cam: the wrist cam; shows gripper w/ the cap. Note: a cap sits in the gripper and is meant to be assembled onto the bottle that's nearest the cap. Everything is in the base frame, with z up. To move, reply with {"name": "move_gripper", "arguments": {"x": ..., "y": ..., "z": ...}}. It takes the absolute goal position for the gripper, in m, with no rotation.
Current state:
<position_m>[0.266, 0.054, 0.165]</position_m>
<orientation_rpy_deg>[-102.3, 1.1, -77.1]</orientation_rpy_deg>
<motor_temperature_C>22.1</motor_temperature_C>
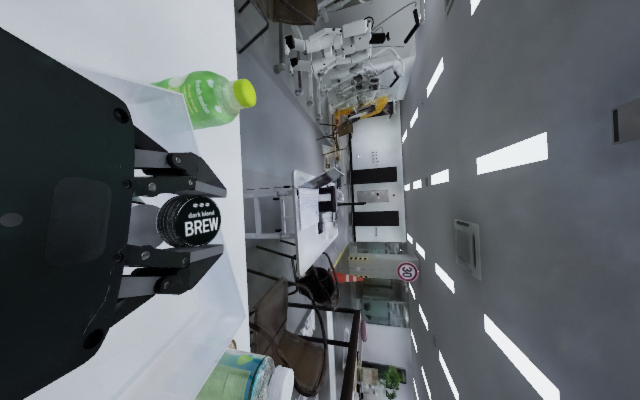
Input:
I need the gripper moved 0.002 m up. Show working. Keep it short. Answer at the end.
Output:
Now at [0.266, 0.054, 0.165]
Move by [0.000, 0.000, 0.002]
x: 0.266 + 0.000 = 0.266
y: 0.054 + 0.000 = 0.054
z: 0.165 + 0.002 = 0.167
Answer: {"name": "move_gripper", "arguments": {"x": 0.266, "y": 0.054, "z": 0.167}}

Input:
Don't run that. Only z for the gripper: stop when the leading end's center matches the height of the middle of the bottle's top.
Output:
{"name": "move_gripper", "arguments": {"x": 0.266, "y": 0.054, "z": 0.145}}
